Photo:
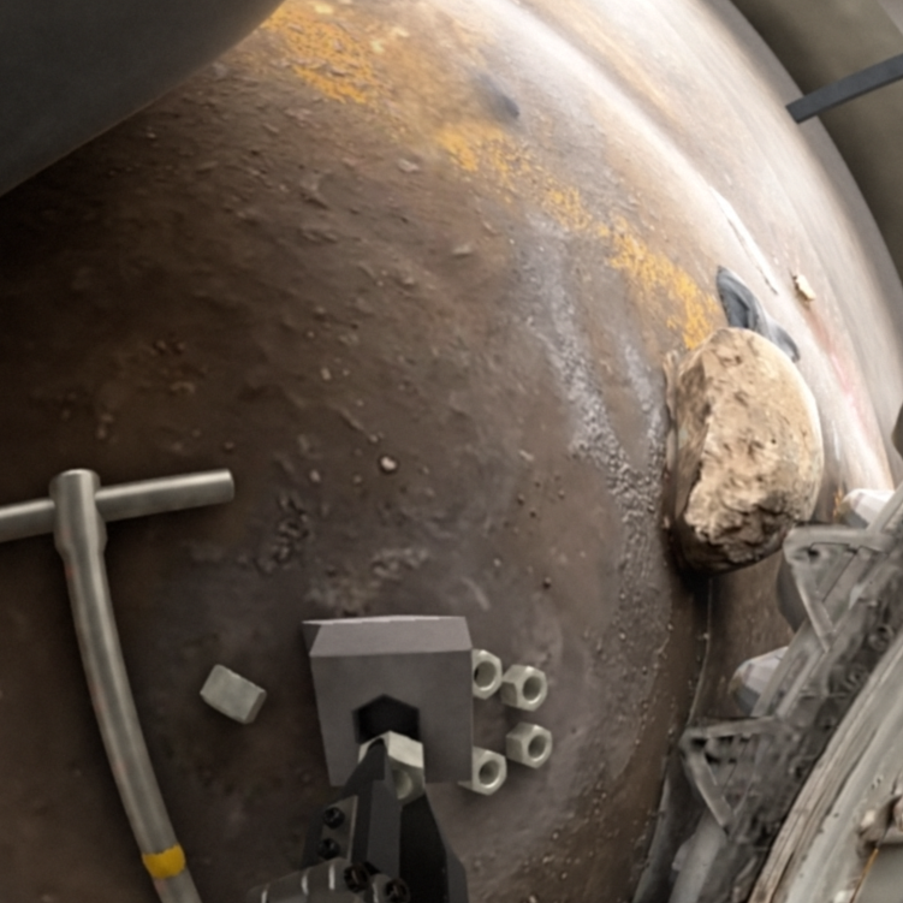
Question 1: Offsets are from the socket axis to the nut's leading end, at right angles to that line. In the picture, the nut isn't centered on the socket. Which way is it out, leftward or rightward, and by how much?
Rightward, 2.6 mm
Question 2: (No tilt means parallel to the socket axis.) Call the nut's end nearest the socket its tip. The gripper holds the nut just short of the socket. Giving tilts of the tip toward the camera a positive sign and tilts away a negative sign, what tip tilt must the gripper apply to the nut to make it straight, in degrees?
-3°
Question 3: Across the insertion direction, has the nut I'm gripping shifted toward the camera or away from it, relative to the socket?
It has shifted away from the camera.
